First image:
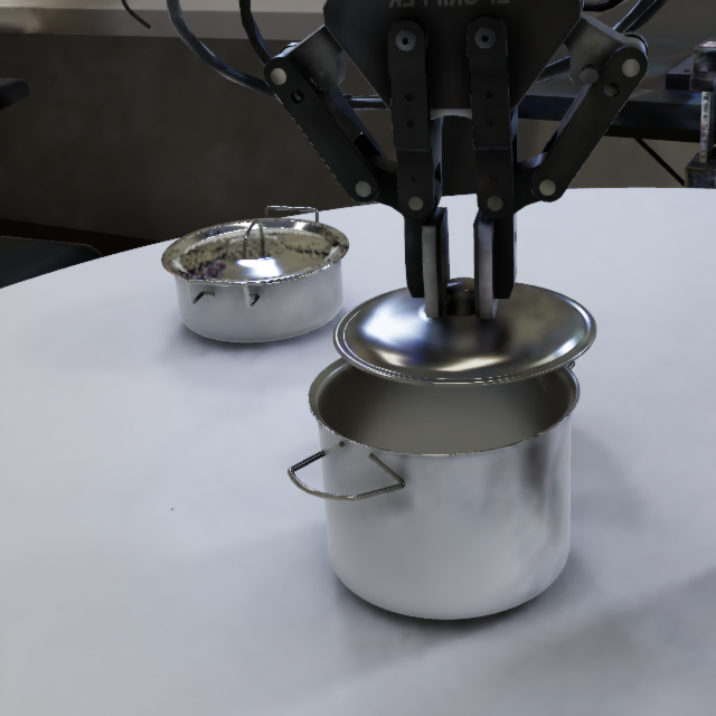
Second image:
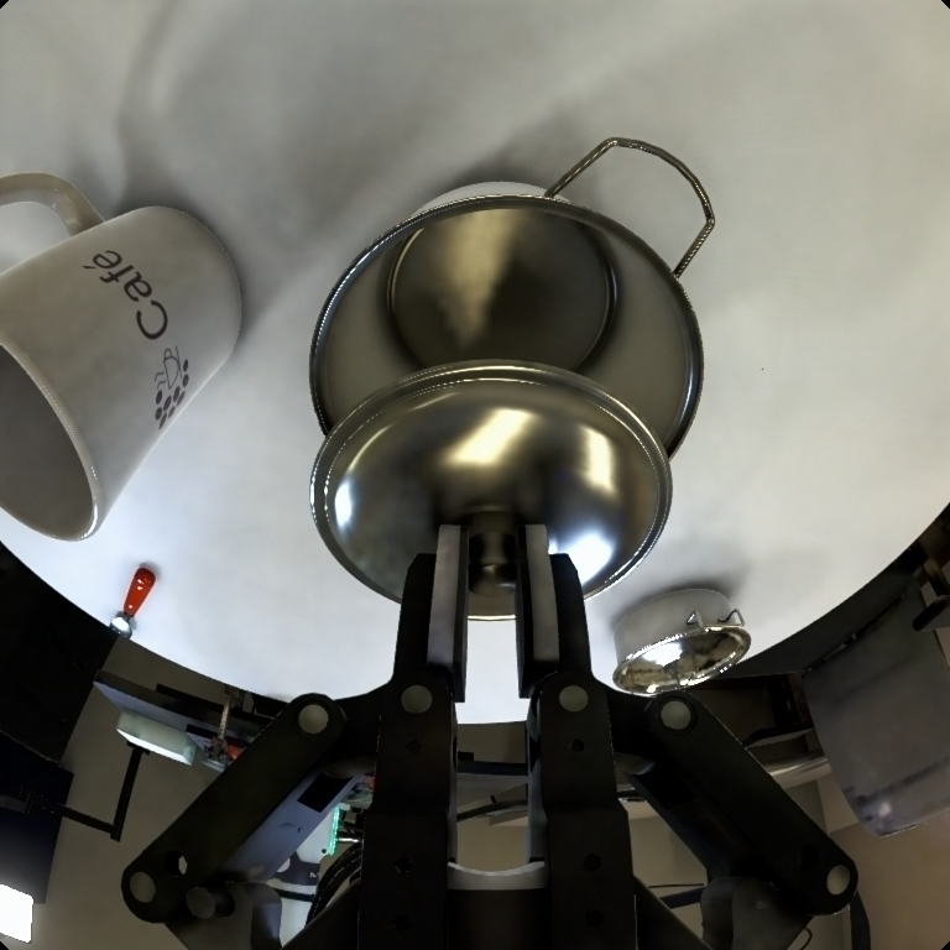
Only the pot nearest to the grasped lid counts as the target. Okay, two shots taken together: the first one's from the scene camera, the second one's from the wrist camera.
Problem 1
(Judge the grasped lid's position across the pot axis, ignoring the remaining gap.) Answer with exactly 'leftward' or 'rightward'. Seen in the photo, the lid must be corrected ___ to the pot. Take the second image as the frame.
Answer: rightward

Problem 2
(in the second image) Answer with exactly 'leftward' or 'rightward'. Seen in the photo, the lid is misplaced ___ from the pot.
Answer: leftward

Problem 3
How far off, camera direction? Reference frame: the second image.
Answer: 32.3 mm too far from the camera.

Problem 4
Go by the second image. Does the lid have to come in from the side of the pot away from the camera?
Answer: Yes
